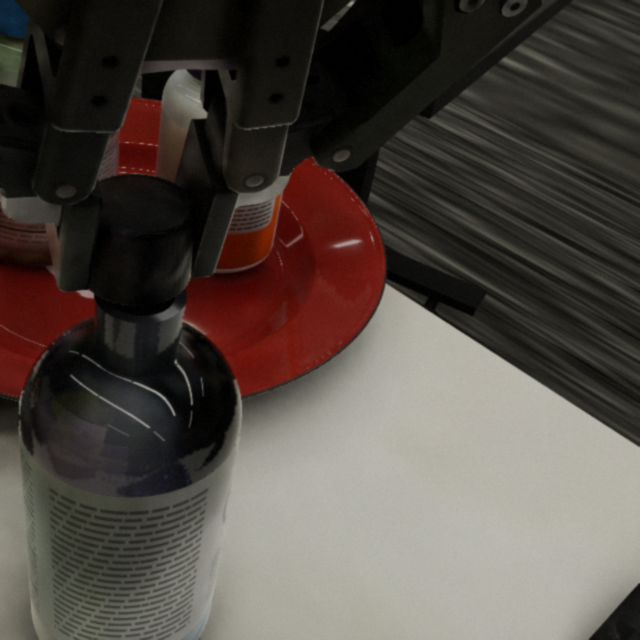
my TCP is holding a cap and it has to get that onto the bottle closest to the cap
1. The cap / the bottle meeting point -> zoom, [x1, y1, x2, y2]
[30, 120, 250, 340]
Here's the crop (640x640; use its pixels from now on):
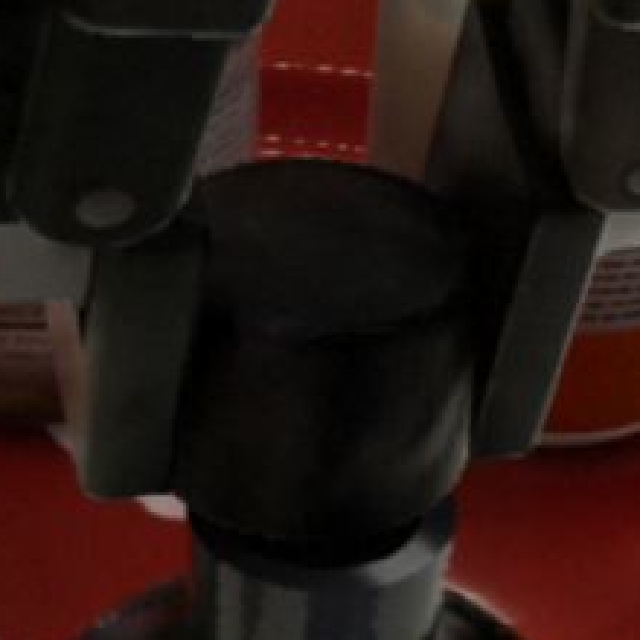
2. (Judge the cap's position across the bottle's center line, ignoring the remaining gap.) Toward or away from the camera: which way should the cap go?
Toward the camera
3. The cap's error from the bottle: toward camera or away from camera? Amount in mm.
Away from camera, 6 mm.
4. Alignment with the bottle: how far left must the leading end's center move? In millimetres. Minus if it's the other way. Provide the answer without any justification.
-2
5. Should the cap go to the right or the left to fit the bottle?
It should go to the right.
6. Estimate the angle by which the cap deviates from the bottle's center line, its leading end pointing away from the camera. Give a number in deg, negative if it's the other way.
1
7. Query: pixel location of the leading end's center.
(307, 441)
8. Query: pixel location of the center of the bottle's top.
(322, 505)
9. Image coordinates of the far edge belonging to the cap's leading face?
(313, 346)
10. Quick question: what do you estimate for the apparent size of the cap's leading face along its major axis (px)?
324
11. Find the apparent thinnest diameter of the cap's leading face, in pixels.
195
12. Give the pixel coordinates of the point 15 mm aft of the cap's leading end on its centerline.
(313, 296)
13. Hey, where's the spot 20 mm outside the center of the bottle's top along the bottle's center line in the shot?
(335, 308)
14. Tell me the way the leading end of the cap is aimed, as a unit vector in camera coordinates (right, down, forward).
[-0.16, 0.75, 0.64]
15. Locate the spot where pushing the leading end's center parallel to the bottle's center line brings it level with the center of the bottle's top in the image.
(306, 460)
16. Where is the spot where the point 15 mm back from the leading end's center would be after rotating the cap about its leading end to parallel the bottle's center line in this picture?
(316, 294)
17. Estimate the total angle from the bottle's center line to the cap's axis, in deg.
2
